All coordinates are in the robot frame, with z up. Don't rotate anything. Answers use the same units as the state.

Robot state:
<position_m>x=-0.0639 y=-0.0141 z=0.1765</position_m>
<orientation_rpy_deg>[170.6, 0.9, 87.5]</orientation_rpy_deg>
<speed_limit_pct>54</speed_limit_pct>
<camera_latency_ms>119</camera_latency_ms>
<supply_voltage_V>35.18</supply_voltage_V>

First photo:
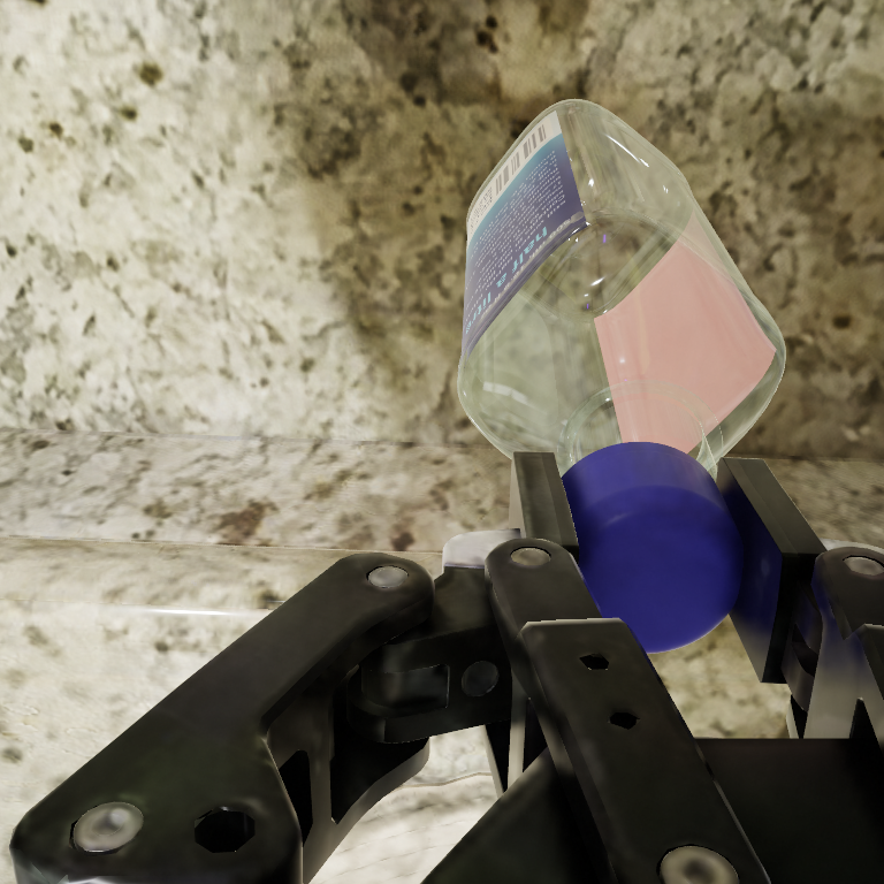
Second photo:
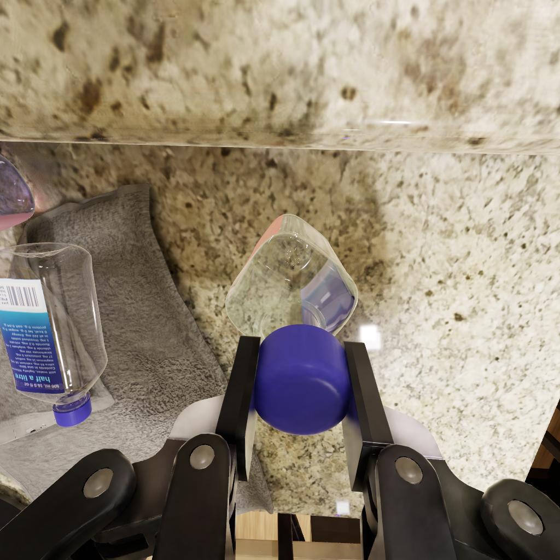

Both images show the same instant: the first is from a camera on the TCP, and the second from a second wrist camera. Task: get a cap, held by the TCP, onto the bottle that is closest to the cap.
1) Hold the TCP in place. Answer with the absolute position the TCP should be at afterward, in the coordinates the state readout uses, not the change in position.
x=-0.0639 y=-0.0141 z=0.1765
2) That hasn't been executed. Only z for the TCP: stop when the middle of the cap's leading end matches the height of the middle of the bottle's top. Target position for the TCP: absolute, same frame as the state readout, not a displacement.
x=-0.0639 y=-0.0141 z=0.1692
